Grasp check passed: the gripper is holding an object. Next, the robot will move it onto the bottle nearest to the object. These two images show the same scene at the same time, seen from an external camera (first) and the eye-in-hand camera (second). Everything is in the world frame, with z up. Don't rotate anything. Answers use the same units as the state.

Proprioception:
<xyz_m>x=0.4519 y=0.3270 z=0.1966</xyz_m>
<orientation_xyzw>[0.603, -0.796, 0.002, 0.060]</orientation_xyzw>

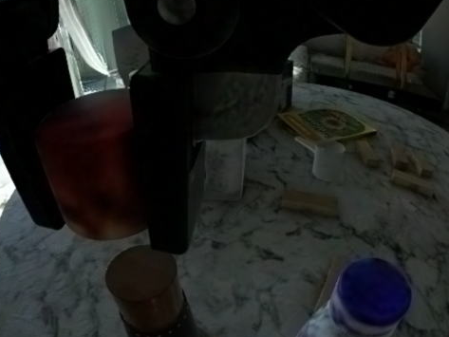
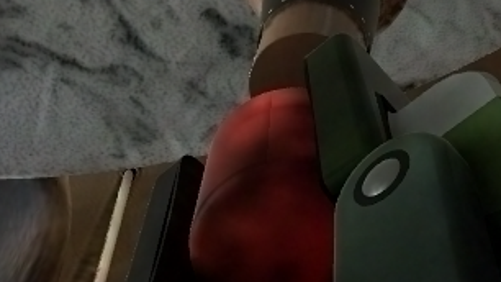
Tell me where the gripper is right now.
x=0.4519 y=0.3270 z=0.1966
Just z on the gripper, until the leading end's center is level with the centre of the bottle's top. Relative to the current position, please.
x=0.0000 y=0.0000 z=-0.0264
